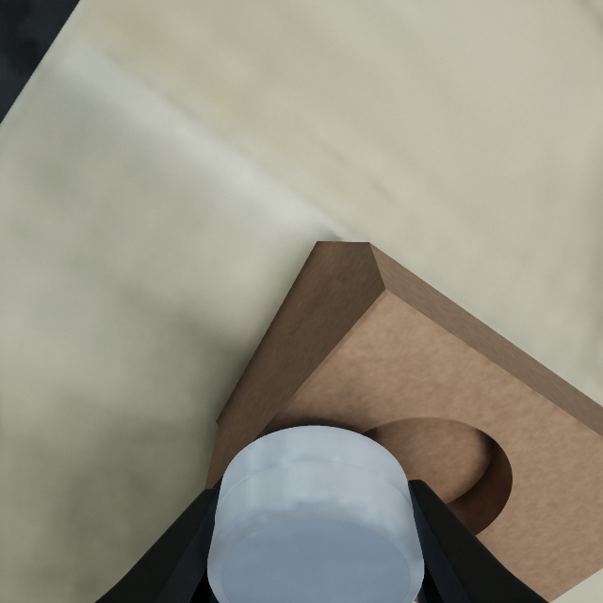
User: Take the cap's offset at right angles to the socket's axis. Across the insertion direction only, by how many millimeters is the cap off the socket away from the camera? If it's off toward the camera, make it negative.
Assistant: -5.3 mm
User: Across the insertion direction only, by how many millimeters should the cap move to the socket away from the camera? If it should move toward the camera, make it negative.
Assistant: +5.3 mm
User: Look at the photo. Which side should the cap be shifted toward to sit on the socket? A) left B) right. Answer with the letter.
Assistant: B
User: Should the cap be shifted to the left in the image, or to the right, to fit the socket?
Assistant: It should be shifted to the right.
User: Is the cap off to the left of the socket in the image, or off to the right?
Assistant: It's off to the left.
